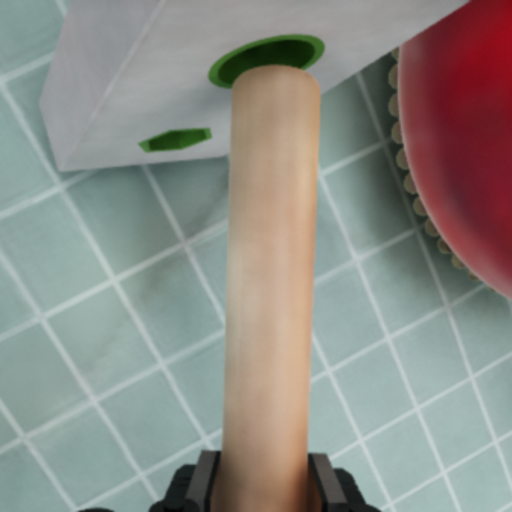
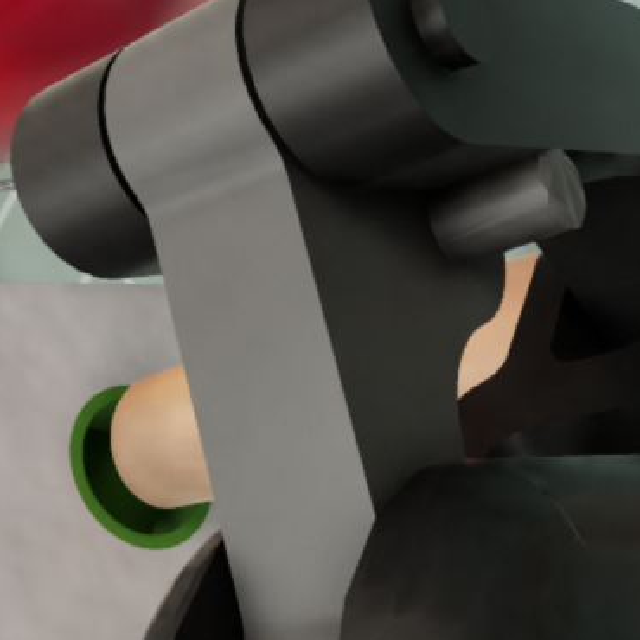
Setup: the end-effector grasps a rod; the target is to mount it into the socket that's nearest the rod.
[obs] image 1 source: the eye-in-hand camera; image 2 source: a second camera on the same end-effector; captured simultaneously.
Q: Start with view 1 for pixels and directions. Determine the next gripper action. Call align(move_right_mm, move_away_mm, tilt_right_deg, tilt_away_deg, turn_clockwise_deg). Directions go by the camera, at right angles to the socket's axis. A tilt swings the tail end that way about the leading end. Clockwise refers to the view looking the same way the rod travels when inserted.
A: align(-2.0, -1.7, 13, 5, 0)
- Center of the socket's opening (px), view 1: (265, 64)
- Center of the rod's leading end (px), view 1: (276, 80)
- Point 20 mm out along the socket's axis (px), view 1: (280, 142)
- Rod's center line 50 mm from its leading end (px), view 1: (270, 264)
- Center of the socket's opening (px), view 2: (144, 464)
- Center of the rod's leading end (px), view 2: (154, 442)
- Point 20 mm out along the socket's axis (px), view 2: (209, 421)
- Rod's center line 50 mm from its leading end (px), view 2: (361, 390)
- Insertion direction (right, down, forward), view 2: [-0.70, 0.52, 0.49]
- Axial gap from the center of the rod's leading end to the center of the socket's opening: 4.1 mm
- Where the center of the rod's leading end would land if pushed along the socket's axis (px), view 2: (141, 450)
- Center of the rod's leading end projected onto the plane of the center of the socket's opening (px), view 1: (273, 64)
